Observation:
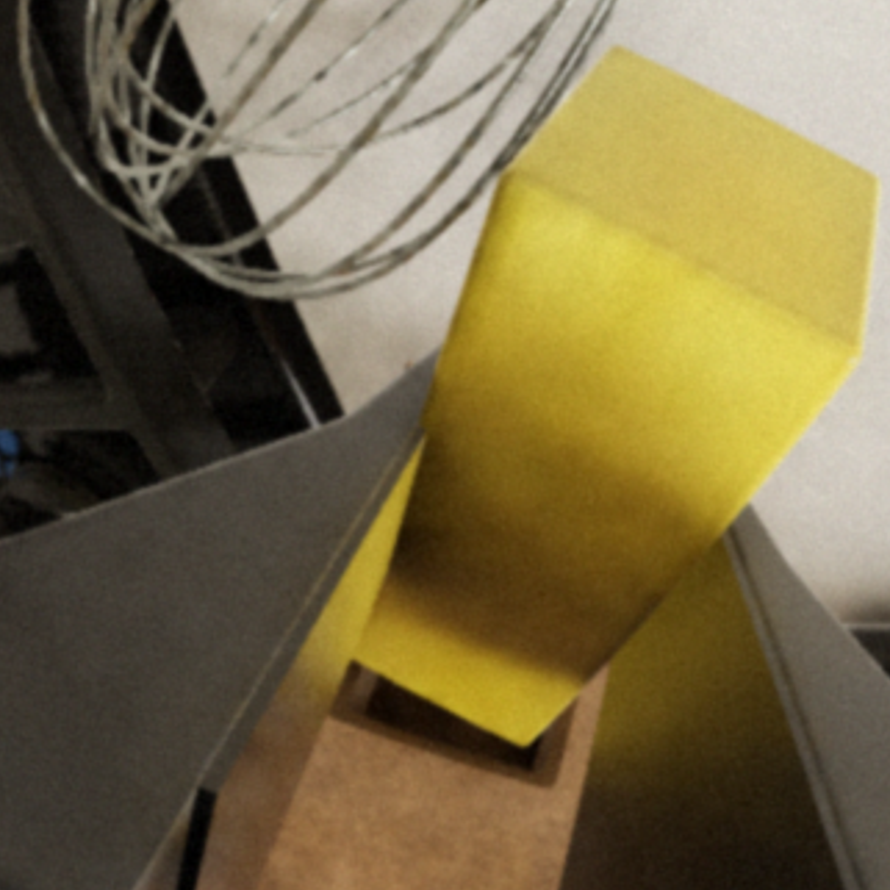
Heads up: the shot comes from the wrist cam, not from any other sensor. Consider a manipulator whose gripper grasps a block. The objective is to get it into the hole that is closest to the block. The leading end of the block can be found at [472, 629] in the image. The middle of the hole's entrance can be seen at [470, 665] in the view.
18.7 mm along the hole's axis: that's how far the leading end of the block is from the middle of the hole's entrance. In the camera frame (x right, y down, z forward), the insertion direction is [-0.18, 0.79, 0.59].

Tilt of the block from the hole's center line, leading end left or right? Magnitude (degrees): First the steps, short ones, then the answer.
Leading end at [472, 629]
50 mm back along its center line: [591, 421]
If it were straight, that would be at [541, 366]
The difference has a component of 61.0 px right
At about 9.83 px/mm, that's 61.0 / 9.83 = 6.2 mm
Its back end leans asin(6.2 / 50) = 7° that way, so its leading end points left
Final answer: Left, 7 degrees

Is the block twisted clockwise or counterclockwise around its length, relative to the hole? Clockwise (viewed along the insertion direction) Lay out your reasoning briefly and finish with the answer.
Across its leading end, its midline runs from [386, 583] to [559, 673]
Matched to the hole, that would run from [381, 591] to [563, 664]
So it's rolled about 6° clockwise
Final answer: Clockwise

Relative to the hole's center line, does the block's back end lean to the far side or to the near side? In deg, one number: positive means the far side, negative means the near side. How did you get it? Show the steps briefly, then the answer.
Leading end at [472, 629]
50 mm back along its center line: [591, 421]
If it were straight, that would be at [541, 366]
The difference has a component of 35.5 px to the near side
At about 6.38 px/mm, that's 35.5 / 6.38 = 5.6 mm
Its back end leans asin(5.6 / 50) = 6° that way, so its leading end points to the far side
Final answer: -6

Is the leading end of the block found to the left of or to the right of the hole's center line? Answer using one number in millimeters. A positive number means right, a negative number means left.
-1.1

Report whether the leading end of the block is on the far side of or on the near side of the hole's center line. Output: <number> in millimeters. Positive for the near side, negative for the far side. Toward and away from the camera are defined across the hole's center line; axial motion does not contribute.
5.6

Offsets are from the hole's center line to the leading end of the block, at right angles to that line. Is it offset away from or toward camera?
Toward

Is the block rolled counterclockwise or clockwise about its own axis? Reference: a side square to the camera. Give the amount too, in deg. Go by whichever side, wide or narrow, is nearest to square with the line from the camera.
Counterclockwise, 3 degrees

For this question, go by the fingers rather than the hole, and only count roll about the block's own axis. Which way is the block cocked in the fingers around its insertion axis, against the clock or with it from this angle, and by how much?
With the clock, 10°
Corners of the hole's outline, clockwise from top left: [407, 565], [583, 621], [542, 774], [343, 709]
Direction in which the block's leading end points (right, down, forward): [-0.28, 0.68, 0.67]
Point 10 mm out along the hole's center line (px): [479, 632]
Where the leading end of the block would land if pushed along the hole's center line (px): [455, 691]
